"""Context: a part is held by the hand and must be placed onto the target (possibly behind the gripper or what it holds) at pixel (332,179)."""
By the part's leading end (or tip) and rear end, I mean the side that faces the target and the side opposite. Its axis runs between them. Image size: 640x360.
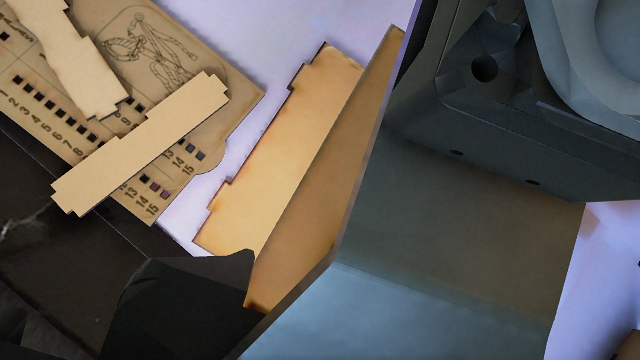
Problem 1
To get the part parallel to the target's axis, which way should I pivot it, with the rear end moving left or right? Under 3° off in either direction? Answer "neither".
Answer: neither
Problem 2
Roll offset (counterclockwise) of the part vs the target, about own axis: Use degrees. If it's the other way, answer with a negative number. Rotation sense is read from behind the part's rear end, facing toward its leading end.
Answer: 1
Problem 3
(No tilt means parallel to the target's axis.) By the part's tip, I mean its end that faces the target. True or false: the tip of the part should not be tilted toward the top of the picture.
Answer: False
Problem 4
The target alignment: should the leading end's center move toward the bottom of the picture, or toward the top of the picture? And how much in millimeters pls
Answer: 9 mm up
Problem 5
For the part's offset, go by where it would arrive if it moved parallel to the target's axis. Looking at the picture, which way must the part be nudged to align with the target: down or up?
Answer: Up
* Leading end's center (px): x=342, y=171
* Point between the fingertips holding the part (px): x=284, y=280
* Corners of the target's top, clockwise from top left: x=322, y=32, x=461, y=124, x=343, y=342, x=181, y=243
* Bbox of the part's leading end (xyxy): [214, 24, 442, 357]
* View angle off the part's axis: 23°
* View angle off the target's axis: 18°
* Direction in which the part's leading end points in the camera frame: [-0.23, 0.28, 0.93]
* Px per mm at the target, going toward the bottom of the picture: 2.0
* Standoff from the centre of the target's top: 59 mm
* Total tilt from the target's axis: 5°
